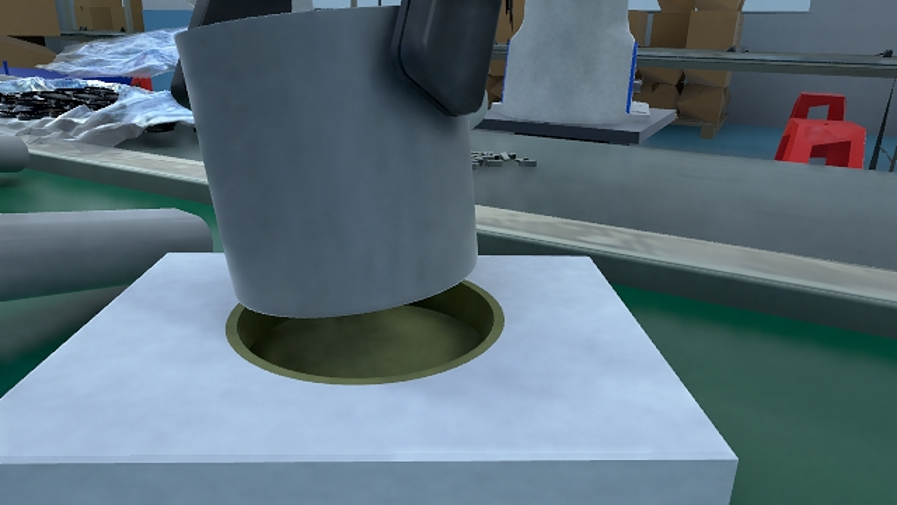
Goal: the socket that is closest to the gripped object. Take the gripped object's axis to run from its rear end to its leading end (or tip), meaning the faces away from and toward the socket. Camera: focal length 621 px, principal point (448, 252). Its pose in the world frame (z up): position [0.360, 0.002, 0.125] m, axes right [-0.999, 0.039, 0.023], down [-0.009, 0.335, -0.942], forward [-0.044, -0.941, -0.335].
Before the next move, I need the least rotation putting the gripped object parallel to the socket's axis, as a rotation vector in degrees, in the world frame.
[-4, -7, 0]

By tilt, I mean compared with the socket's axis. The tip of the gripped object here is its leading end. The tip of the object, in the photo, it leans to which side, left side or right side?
right

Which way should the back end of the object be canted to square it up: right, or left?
It should be canted right.

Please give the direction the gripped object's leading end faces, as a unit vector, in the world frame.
[-0.12, 0.07, -0.99]

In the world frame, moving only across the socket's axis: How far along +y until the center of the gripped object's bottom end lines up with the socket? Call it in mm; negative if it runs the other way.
3.7

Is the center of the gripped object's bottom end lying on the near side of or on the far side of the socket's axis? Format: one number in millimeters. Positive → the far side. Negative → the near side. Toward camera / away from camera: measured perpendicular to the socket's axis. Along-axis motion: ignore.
3.9

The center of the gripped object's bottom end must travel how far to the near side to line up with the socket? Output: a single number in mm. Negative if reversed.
3.9

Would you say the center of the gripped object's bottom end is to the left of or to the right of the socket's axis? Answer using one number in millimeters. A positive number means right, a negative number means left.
-1.9

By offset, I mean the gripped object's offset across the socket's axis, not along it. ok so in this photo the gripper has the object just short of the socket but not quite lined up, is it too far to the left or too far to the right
too far to the left

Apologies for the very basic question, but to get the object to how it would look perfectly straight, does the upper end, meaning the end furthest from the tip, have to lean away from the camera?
No

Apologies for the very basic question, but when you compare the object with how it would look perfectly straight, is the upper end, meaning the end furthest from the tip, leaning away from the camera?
Yes

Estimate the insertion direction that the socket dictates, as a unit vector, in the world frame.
[0.00, 0.00, -1.00]
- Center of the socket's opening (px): (368, 312)
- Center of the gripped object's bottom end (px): (359, 273)
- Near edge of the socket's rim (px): (371, 378)
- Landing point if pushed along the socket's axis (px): (360, 305)
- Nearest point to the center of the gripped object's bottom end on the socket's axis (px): (367, 279)
